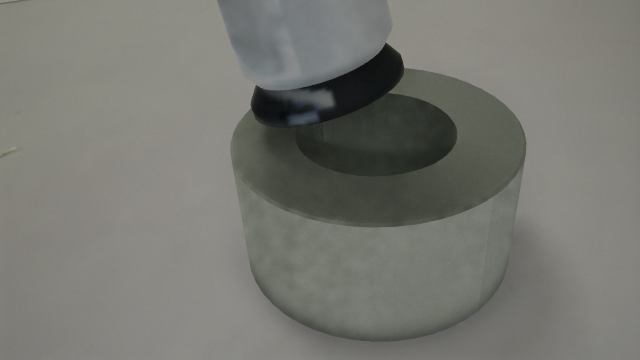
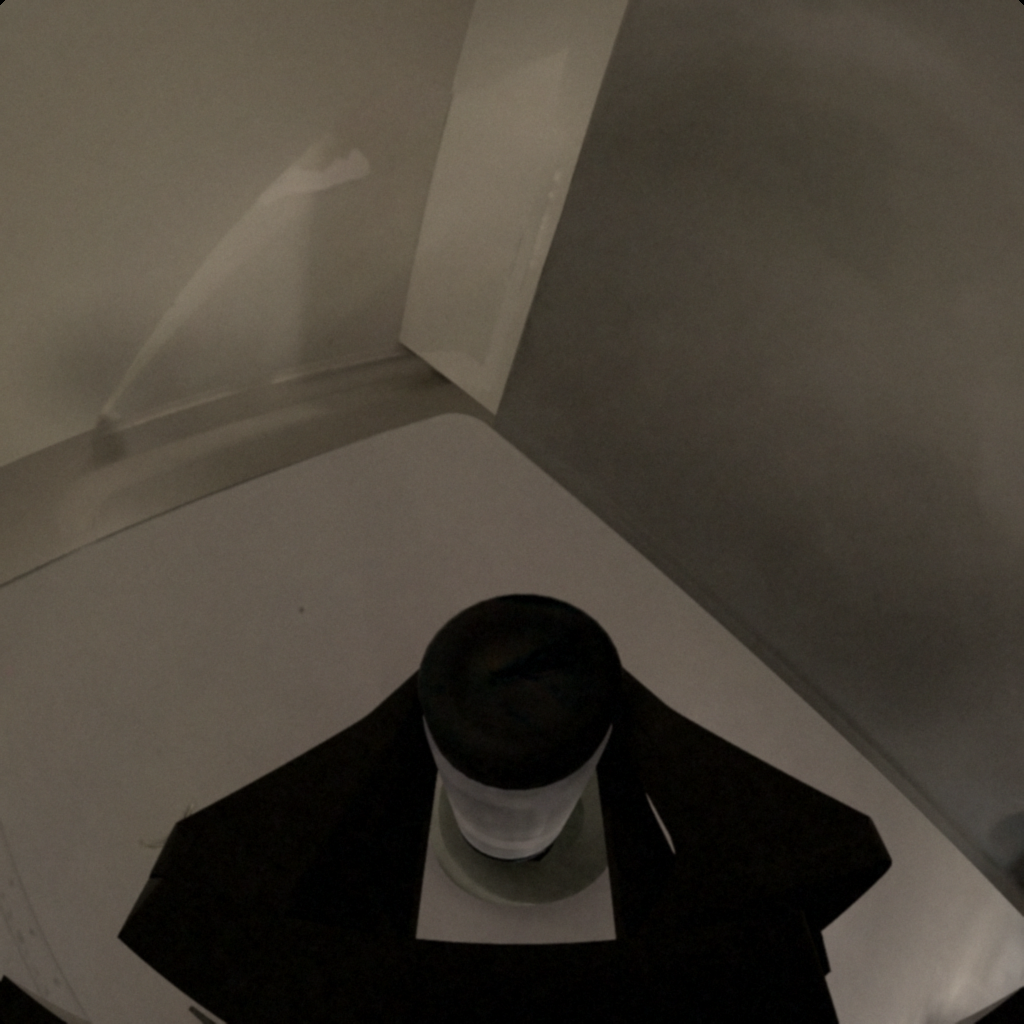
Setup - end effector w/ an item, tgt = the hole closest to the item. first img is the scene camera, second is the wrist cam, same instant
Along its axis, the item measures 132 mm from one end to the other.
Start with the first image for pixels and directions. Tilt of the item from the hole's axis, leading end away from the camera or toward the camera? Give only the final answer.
Toward

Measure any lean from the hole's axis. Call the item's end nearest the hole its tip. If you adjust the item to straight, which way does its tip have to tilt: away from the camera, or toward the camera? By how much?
Away from the camera, 6 degrees

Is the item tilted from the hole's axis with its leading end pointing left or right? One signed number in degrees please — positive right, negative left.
+14

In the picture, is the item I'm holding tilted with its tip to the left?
No

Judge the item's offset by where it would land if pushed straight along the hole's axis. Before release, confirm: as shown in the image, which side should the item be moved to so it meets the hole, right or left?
Right

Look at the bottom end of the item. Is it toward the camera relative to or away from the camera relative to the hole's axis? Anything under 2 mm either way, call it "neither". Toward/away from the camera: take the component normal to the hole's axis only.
Away

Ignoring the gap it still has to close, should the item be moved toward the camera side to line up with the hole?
Yes
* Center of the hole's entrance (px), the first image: (375, 130)
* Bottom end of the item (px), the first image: (327, 89)
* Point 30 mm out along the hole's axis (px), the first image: (374, 30)
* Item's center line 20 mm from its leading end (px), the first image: (305, 20)
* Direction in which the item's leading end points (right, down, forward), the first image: [0.30, 0.83, 0.47]
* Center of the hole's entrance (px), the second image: (534, 813)
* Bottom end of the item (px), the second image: (510, 812)
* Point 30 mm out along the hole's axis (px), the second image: (556, 797)
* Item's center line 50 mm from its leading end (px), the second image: (506, 784)
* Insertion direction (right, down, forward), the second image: [-0.24, 0.70, 0.67]
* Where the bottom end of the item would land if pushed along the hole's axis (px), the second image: (504, 817)
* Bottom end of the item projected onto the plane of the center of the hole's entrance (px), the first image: (329, 124)

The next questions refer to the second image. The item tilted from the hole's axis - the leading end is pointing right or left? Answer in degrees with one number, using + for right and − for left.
+15

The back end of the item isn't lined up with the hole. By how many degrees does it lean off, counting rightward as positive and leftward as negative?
-15°
